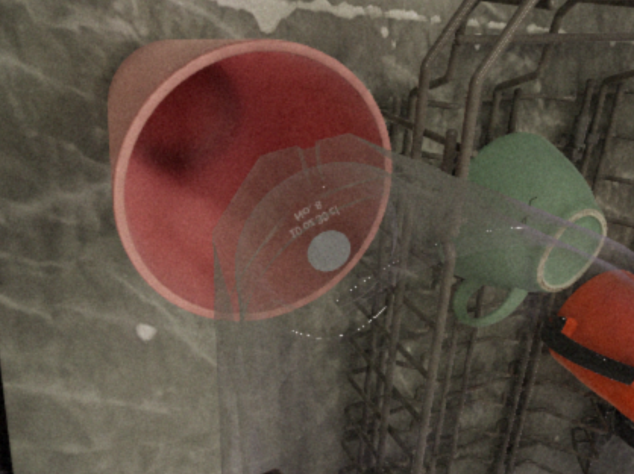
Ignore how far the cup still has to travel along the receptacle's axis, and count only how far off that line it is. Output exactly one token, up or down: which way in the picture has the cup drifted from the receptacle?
down

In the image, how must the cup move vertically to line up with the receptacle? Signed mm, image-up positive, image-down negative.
+11.5 mm

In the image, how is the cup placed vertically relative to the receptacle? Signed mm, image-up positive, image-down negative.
-11.5 mm

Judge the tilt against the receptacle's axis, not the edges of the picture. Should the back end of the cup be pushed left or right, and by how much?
Right, 8°

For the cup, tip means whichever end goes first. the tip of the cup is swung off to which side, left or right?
right

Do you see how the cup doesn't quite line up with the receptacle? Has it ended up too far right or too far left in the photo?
It's ended up too far right.

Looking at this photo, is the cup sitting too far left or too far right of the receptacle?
It's sitting too far right.
